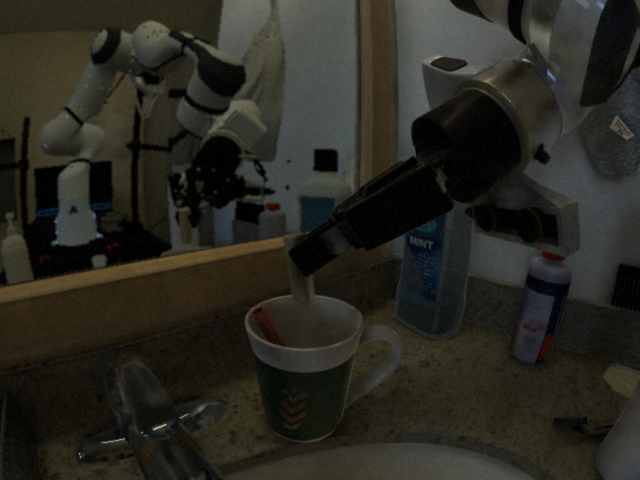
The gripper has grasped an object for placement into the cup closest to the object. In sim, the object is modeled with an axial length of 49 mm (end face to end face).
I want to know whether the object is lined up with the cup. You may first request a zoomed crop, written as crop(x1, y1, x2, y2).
crop(150, 210, 370, 430)
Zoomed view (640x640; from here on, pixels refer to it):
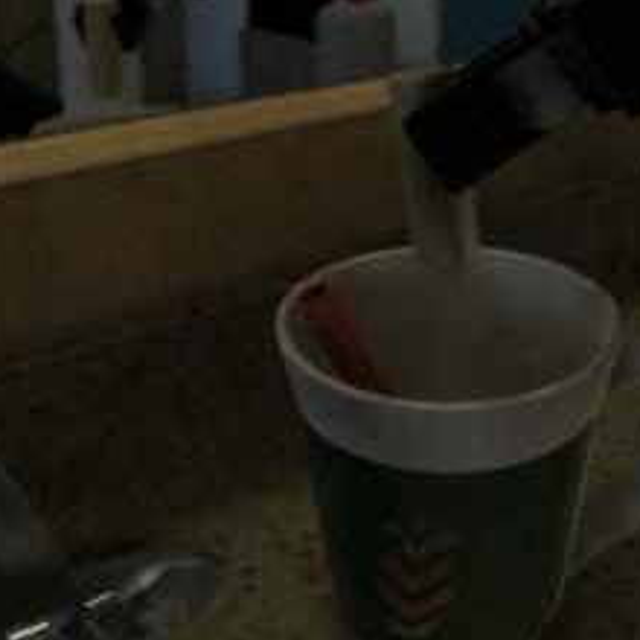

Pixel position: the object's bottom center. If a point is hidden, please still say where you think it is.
[448, 259]

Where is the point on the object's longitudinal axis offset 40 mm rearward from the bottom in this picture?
[424, 105]

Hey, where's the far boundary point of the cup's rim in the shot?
[449, 247]

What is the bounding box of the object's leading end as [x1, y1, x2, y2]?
[416, 247, 481, 272]

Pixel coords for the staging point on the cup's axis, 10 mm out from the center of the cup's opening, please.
[449, 279]

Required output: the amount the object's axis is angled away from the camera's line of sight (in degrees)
70°

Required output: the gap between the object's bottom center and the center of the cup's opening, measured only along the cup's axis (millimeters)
17 mm

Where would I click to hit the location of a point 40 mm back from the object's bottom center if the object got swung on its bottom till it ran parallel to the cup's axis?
[450, 106]

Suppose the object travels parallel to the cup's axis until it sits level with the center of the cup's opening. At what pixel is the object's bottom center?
[448, 319]

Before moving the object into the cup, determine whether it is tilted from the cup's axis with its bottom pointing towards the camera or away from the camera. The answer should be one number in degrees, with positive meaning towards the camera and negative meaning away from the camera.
4

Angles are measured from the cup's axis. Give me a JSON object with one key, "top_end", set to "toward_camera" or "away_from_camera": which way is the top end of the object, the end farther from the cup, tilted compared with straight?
{"top_end": "away_from_camera"}

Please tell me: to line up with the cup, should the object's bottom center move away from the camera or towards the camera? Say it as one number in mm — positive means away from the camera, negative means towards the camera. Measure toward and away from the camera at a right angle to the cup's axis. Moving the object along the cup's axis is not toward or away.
4

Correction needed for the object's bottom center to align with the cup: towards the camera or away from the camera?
away

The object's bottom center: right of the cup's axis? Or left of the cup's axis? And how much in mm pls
0 mm

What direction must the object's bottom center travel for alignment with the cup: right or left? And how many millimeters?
0 mm

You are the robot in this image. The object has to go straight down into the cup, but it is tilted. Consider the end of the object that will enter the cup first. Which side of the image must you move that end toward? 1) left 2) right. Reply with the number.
1
